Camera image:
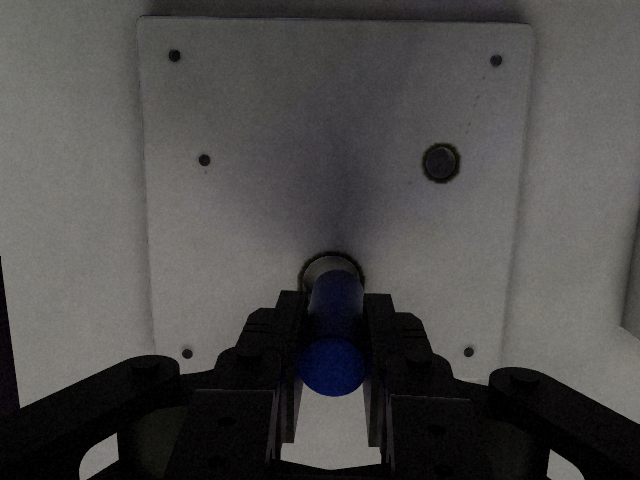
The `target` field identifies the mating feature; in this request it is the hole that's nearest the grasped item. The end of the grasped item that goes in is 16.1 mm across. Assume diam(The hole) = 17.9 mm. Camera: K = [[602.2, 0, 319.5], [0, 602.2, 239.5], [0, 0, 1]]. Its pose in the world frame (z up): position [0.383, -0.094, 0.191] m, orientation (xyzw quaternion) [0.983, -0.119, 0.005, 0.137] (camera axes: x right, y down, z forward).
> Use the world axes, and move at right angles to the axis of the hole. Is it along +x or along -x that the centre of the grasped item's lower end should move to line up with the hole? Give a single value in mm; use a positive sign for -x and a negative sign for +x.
1.4

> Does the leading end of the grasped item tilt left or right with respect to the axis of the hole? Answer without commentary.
Right

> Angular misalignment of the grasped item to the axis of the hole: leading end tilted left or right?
Right

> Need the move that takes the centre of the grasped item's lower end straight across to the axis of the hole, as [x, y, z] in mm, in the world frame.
[-1.4, 2.4, 0.0]

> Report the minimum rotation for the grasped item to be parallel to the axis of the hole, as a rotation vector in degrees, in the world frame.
[2, 5, 0]

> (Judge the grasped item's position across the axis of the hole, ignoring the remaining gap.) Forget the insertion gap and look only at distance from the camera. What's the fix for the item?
Move it toward the camera.

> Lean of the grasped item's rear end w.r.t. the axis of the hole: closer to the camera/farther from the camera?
Closer
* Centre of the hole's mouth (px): (331, 283)
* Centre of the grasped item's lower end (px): (338, 293)
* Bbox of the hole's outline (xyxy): [302, 256, 359, 310]
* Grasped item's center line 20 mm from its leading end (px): (336, 318)
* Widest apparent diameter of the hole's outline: 58 px
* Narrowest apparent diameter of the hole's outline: 54 px
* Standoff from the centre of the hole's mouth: 3.4 mm
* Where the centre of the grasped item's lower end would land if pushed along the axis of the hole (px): (337, 289)
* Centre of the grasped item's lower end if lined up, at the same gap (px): (331, 287)
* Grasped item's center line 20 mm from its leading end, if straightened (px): (343, 319)
